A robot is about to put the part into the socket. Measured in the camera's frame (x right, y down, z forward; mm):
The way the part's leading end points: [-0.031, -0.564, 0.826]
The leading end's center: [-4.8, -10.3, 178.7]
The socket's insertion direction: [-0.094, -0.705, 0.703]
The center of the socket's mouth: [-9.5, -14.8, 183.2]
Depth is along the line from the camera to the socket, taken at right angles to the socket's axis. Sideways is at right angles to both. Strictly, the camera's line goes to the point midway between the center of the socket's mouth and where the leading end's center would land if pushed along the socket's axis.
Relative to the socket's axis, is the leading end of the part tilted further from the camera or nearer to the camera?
further

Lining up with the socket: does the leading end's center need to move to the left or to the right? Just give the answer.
left

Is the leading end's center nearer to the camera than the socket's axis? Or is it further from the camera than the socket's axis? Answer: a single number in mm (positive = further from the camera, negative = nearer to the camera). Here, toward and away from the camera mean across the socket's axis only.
0

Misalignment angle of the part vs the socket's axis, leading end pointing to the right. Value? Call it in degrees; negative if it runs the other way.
+3
